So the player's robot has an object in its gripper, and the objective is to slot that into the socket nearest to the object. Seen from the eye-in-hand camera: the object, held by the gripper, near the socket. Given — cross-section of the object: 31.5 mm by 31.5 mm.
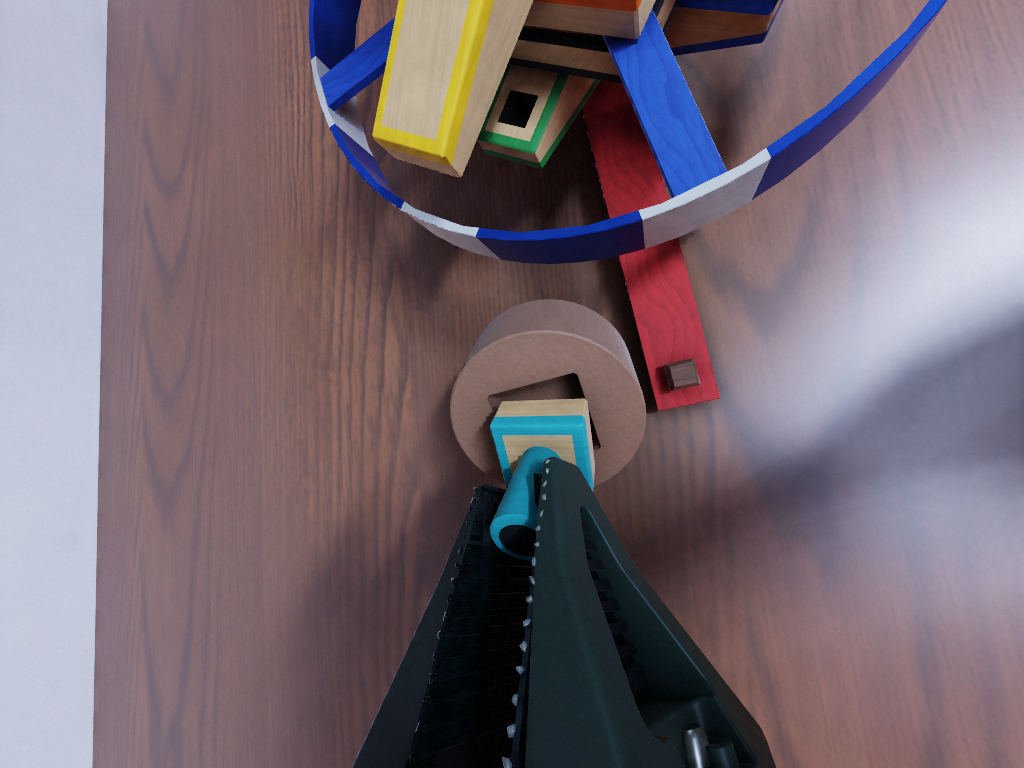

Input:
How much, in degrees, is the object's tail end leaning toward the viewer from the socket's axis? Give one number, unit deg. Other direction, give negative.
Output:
-4

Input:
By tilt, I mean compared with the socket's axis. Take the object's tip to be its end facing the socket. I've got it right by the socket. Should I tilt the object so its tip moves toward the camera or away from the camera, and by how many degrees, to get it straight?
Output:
Tip away from the camera, 4°

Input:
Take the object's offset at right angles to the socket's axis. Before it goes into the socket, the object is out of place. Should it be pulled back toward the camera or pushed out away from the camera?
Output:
Pulled back

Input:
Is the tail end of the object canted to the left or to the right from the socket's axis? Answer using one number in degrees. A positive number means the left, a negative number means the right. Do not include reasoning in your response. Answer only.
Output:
6

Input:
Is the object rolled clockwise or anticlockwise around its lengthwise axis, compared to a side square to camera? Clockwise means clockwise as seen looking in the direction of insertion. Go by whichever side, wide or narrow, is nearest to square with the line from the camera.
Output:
Anticlockwise

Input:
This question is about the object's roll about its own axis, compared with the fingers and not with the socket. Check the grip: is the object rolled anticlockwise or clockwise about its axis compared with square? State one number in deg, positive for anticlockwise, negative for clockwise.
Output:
-27

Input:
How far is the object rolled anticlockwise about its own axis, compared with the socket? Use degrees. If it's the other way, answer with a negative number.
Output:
-10

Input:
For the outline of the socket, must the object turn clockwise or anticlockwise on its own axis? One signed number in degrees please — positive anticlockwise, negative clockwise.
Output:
10

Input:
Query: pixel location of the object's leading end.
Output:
[549, 433]

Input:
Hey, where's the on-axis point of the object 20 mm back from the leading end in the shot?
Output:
[539, 471]

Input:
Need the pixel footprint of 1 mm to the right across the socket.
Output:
2.6

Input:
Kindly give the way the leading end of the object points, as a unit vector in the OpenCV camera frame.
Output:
[0.24, -0.52, 0.82]

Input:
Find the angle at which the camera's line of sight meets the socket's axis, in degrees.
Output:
34°

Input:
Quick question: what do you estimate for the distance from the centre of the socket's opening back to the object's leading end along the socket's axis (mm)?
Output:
5.4 mm

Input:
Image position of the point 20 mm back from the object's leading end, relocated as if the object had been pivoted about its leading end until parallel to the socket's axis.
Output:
[546, 469]

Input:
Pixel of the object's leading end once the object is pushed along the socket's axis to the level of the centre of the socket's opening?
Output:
[549, 425]

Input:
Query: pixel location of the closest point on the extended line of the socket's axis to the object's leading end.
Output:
[544, 431]

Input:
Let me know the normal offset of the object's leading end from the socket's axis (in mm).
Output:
2.1 mm
